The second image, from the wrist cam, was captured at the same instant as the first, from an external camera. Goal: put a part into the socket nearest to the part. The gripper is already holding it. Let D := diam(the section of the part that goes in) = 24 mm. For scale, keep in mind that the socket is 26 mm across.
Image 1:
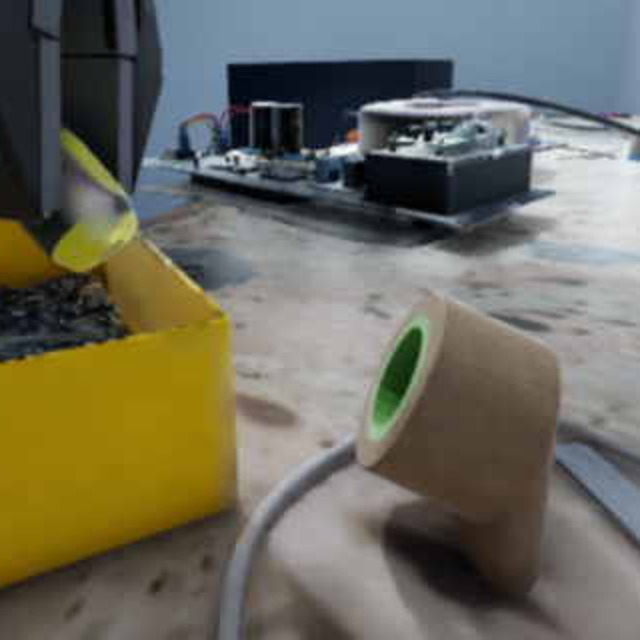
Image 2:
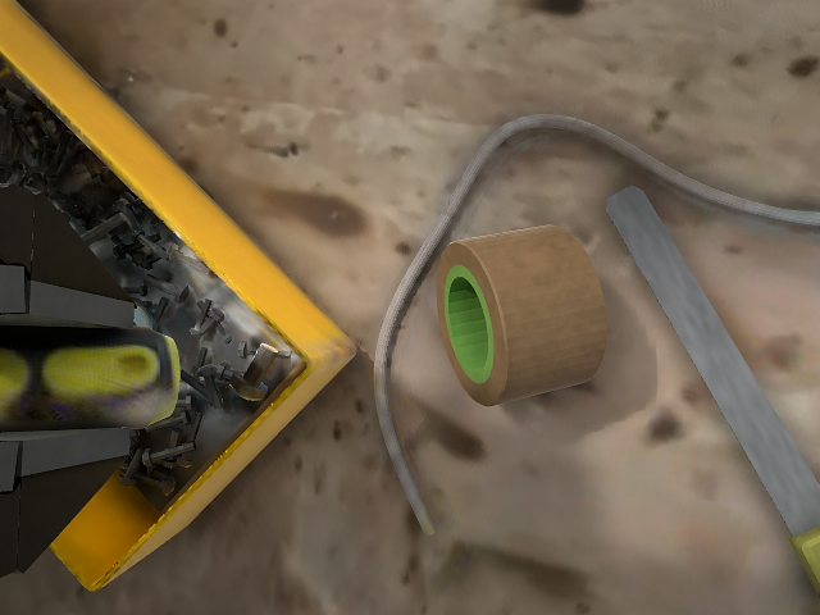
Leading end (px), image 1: [110, 250]
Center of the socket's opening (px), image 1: [396, 376]
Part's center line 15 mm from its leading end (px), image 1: [71, 205]
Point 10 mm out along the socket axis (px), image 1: [358, 358]
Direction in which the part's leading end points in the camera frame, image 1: [0.67, 0.73, -0.08]
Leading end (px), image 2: [173, 376]
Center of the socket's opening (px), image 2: [467, 324]
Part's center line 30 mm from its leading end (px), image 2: [33, 378]
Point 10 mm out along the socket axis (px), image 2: [432, 331]
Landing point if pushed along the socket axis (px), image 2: [461, 317]
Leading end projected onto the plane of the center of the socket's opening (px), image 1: [390, 382]
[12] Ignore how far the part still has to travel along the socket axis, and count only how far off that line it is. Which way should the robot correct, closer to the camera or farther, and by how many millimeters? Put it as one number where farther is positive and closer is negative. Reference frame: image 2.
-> -3.0 mm
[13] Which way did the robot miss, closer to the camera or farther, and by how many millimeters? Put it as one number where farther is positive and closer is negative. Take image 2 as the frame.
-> +3.0 mm
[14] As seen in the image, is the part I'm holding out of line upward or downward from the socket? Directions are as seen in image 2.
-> upward
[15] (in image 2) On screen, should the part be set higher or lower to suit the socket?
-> lower
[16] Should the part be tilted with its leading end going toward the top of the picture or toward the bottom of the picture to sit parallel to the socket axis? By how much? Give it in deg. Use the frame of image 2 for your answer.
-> Up, 11 degrees
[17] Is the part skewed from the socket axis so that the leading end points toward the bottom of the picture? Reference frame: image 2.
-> Yes
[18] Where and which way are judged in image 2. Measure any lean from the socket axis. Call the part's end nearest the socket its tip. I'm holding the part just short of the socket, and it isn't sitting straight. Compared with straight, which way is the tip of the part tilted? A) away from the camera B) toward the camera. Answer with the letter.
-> A
